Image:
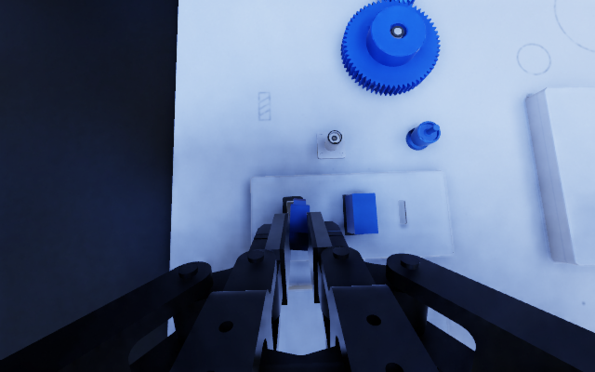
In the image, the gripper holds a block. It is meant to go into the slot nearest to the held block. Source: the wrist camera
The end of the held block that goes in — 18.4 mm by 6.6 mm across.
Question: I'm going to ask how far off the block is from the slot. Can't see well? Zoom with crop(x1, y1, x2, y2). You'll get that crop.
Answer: crop(270, 160, 370, 260)
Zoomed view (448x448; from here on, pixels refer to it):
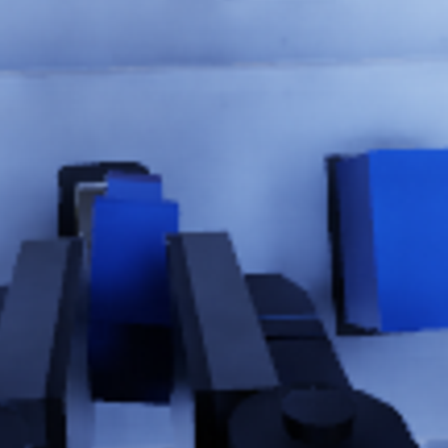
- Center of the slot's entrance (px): [106, 255]
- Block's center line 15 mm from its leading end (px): [130, 305]
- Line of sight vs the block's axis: 29°
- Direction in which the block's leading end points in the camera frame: [0.00, -0.38, 0.93]
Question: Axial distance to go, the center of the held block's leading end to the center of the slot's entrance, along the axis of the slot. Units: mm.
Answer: Unclear when looking along the axis: roughly 0 to 14 mm. A look from the side would help.
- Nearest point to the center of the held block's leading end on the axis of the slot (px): [105, 256]
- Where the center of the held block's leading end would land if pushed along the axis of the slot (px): [128, 240]
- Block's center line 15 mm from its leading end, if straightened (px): [131, 238]
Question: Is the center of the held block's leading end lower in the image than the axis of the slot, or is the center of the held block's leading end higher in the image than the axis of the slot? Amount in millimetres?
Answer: 2 mm higher
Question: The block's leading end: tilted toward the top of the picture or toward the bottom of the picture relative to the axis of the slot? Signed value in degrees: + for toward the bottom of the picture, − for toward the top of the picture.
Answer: -29
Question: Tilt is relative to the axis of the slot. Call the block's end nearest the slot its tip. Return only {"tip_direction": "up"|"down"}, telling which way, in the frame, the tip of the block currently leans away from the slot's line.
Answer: {"tip_direction": "up"}
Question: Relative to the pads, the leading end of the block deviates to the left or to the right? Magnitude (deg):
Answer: 1° right
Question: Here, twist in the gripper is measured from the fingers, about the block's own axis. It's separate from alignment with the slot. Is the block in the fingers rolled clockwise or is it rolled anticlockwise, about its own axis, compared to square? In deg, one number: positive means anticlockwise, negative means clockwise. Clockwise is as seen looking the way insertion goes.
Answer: -6
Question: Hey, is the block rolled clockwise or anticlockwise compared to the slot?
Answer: Clockwise
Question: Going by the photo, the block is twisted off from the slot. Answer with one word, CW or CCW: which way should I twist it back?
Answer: CCW
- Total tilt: 29°
